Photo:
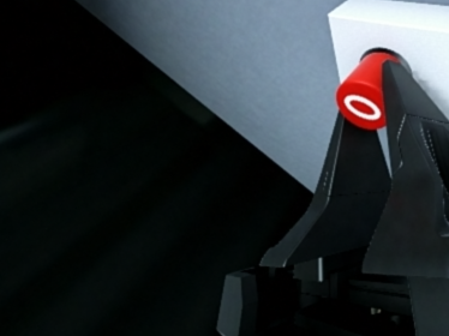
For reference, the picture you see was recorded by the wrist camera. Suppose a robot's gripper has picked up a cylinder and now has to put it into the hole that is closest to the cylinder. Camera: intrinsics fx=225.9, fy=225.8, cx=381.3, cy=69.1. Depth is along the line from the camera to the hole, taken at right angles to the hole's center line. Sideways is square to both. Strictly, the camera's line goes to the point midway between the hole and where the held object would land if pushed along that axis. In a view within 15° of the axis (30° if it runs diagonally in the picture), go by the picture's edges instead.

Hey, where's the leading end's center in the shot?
x=383, y=74
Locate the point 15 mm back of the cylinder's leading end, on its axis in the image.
x=373, y=90
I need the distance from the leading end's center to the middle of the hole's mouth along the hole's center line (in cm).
0.30
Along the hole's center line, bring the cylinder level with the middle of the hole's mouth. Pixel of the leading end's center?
x=385, y=71
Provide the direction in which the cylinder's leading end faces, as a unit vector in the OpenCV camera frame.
[0.35, -0.50, 0.79]
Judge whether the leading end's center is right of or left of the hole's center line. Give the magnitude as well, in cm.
0.02 cm right
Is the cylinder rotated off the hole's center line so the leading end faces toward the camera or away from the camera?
away
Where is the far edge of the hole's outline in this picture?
x=375, y=88
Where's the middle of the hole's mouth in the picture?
x=384, y=72
